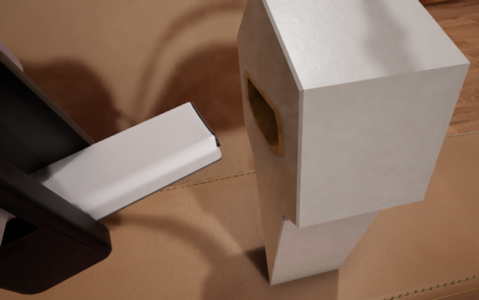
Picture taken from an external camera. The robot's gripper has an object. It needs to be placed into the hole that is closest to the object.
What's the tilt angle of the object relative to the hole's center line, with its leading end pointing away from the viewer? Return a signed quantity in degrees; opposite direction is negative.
+4
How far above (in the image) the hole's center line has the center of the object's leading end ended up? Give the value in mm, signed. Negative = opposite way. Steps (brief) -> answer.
Leading end at [207, 127], hole at [260, 113]
Gap along the axis ≈ 17.1 mm
Pushed straight in, it lands at [263, 117]
Its miss has a component of 4.9 px toward the bottom of the picture
Scale that way ≈ 3.27 px/mm
Offset = 4.9 / 3.27 = 1.5 mm
Final answer: -1.5
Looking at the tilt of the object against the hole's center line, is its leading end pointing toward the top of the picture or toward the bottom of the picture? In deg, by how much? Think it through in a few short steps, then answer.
Leading end at [207, 127]
30 mm back along its center line: [111, 173]
If it were straight, that would be at [102, 144]
The difference has a component of 28.9 px toward the bottom of the picture
At about 3.57 px/mm, that's 28.9 / 3.57 = 8.1 mm
Its rear end leans asin(8.1 / 30) = 16° that way, so its leading end points toward the top of the picture
Final answer: 16 degrees up
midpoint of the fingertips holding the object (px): [71, 207]
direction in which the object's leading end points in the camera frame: [0.88, -0.44, 0.16]
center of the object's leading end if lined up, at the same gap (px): [206, 122]
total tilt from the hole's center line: 16 degrees
